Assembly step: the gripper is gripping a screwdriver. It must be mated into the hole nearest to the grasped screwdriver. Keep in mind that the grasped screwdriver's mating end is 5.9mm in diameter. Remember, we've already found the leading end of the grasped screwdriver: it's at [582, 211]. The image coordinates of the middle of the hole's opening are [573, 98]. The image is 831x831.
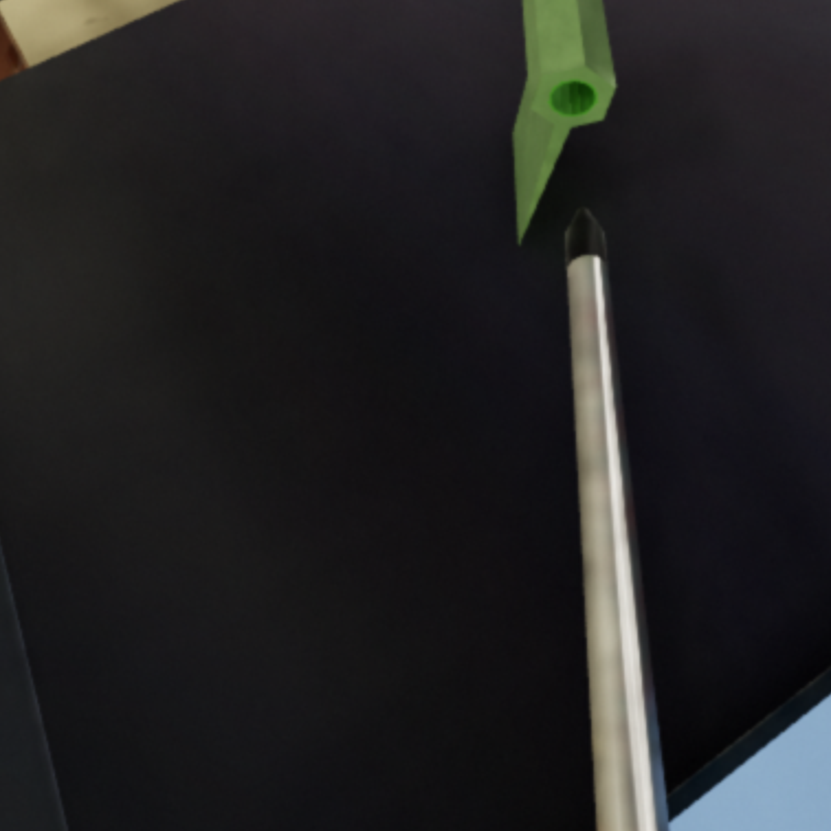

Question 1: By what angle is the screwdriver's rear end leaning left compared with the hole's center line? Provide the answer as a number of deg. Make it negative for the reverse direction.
1.0
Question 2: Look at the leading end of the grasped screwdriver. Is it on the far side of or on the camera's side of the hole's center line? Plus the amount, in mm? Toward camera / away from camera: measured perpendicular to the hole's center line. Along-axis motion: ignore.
far side, 5.6 mm
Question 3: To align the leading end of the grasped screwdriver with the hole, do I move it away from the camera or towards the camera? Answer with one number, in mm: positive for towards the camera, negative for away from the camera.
5.6
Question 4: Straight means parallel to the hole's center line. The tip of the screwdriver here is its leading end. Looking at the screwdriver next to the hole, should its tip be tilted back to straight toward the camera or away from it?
Its tip should be tilted back toward the camera.
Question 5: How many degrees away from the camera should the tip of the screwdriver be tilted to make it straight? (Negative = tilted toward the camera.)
-15.4°
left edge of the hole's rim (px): [550, 100]
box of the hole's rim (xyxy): [551, 81, 594, 114]
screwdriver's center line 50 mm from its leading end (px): [601, 449]
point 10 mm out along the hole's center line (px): [577, 140]
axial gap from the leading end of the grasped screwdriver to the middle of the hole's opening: 19.8 mm
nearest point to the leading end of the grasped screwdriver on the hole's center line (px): [583, 185]
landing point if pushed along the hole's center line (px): [572, 123]
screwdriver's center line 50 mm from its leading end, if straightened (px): [617, 521]
